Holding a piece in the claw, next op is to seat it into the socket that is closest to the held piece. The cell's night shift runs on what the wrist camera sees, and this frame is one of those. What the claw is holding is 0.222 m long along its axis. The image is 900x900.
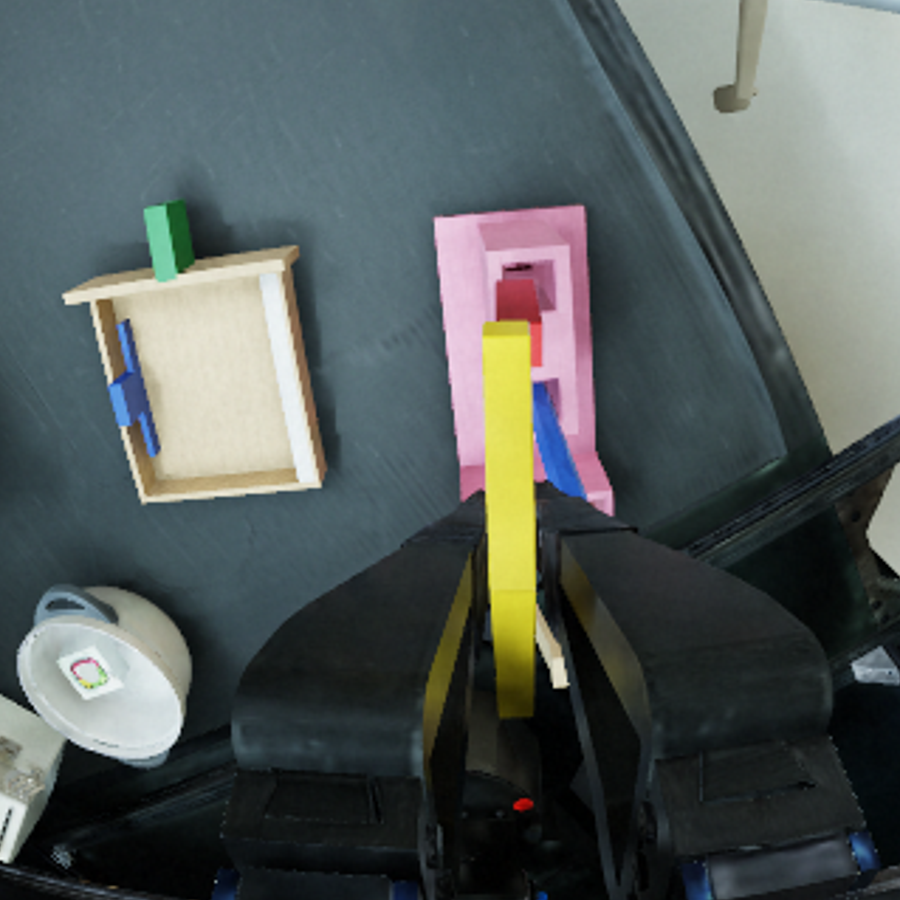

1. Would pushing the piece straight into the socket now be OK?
No. Swing the piece's tail end 4 degrees right, pivoting on its leading end. Twist it 3 degrees counterclockwise, as seen from its tail end. Move the piece 7.9 mm right. Then guide it straight in.
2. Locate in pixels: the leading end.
(514, 298)
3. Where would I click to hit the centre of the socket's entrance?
(530, 288)
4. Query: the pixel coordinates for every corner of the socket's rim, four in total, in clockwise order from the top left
(502, 264), (555, 260), (558, 312), (506, 316)
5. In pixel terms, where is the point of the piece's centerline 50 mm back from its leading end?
(518, 336)
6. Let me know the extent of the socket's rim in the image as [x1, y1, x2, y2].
[502, 260, 558, 316]
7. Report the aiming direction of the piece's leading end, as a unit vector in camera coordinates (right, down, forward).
[-0.03, -0.37, 0.93]
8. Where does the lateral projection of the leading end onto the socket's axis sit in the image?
(534, 296)
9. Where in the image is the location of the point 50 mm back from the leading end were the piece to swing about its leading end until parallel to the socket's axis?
(528, 332)
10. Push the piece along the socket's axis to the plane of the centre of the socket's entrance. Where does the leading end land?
(511, 289)
